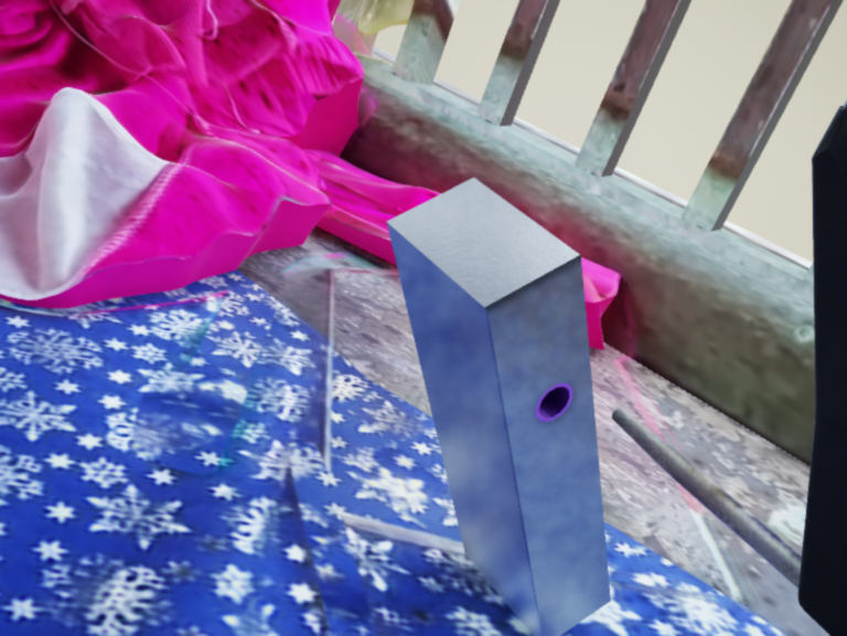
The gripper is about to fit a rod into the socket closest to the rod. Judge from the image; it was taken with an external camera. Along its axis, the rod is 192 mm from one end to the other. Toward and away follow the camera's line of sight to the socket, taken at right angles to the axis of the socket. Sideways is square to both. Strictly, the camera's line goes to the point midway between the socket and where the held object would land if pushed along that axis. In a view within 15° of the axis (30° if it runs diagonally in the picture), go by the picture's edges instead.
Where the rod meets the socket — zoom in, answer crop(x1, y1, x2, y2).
crop(510, 240, 770, 500)
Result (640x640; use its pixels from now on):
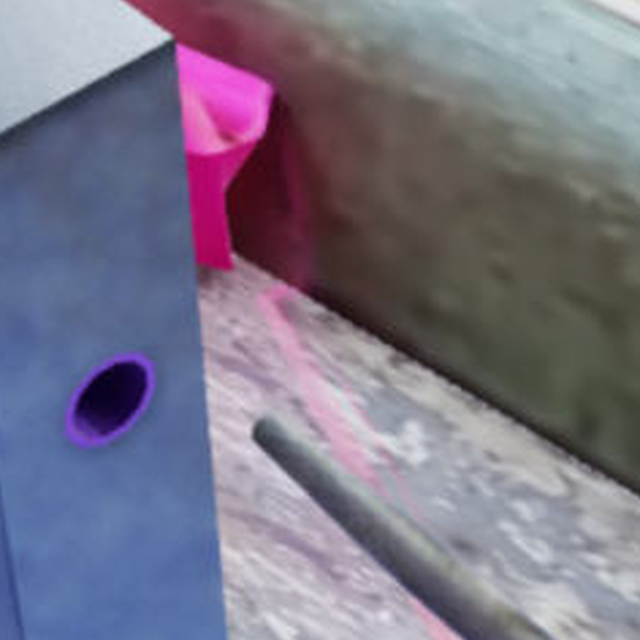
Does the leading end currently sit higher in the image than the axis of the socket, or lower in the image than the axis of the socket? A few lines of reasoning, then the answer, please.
Leading end at (258,423), socket at (110,400)
Gap along the axis ≈ 14.4 mm
Pushed straight in, it lands at (150,329)
Its miss has a component of 79.1 px up in the image
Scale that way ≈ 11.58 px/mm
Offset = 79.1 / 11.58 = 6.8 mm
Answer: higher
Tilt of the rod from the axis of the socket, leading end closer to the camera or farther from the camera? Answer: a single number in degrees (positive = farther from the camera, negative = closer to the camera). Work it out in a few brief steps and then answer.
If it were straight, the rod would be seen about 57° from end-on
It's seen about 57° from end-on
Its tail end leans 57 - 57 = 0°
Answer: 0
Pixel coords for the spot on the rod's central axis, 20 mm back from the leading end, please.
(427,570)
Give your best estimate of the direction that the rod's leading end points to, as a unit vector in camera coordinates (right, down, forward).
[-0.52, -0.50, 0.69]
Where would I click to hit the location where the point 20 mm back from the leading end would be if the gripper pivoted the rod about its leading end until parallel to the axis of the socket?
(427,569)
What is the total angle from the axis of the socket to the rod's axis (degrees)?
0°
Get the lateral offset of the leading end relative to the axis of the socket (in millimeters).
7.3 mm
